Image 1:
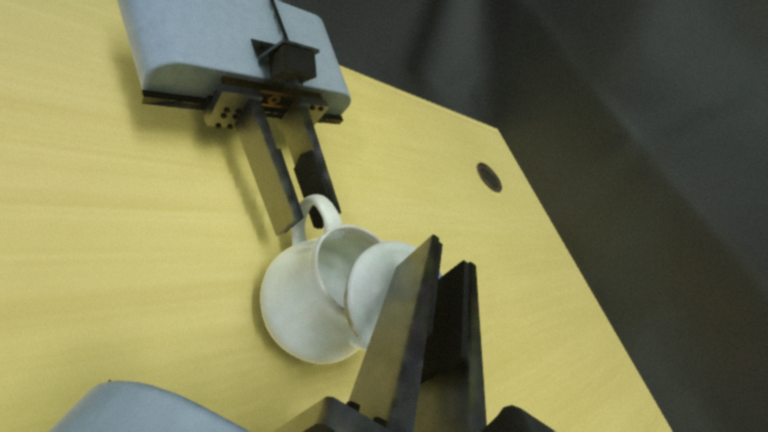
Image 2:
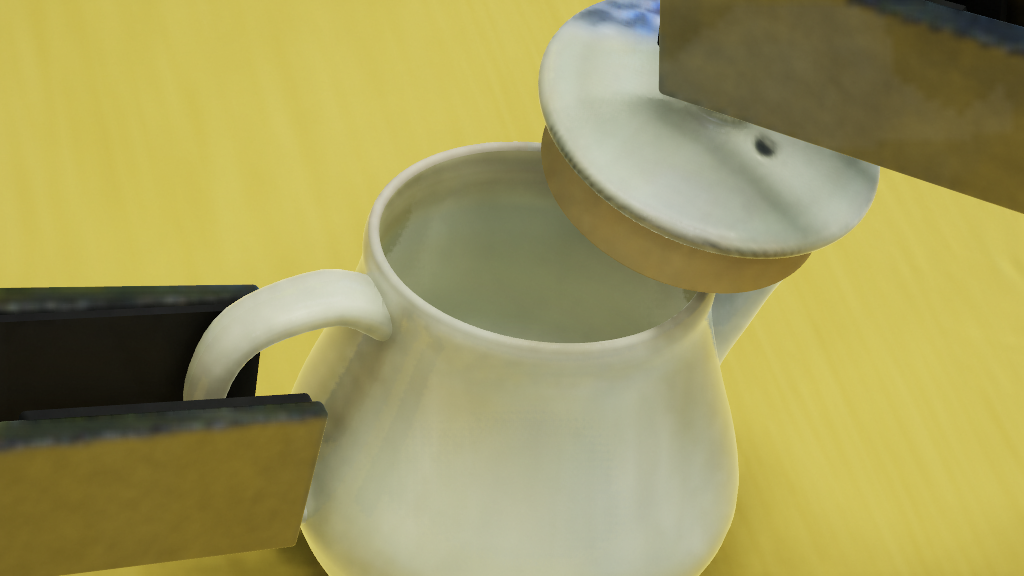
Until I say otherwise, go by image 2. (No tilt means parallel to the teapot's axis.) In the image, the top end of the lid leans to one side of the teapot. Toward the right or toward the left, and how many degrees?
Toward the right, 11.3°
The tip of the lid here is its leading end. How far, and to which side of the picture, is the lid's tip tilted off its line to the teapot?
11.3° to the left
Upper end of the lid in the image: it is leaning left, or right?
right
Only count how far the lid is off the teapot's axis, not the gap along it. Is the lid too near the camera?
No
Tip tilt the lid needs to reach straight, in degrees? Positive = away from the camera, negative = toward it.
-8.2°
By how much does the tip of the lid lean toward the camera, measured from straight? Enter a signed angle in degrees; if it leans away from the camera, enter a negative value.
-8.2°
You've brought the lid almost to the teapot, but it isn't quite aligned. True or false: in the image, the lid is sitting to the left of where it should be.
False
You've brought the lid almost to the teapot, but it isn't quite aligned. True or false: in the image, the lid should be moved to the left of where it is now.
True
